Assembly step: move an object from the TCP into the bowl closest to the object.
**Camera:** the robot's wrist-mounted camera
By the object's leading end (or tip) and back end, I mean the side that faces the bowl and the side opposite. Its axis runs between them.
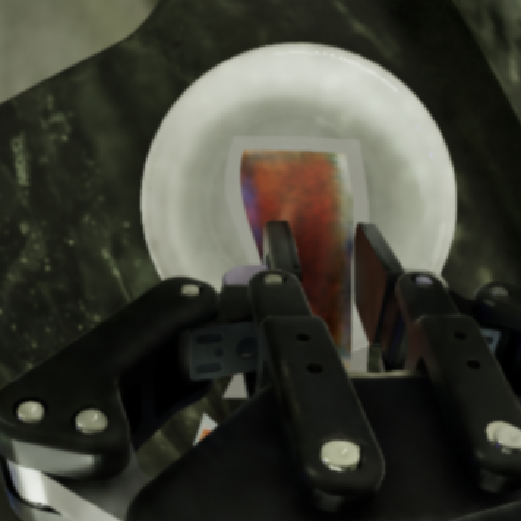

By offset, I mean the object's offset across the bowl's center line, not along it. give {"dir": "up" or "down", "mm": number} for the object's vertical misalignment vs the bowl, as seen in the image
{"dir": "down", "mm": 24.3}
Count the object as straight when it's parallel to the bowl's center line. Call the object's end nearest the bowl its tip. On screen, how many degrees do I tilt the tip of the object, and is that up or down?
20°, up
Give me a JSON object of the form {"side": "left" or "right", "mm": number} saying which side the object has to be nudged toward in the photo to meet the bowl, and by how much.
{"side": "right", "mm": 8.5}
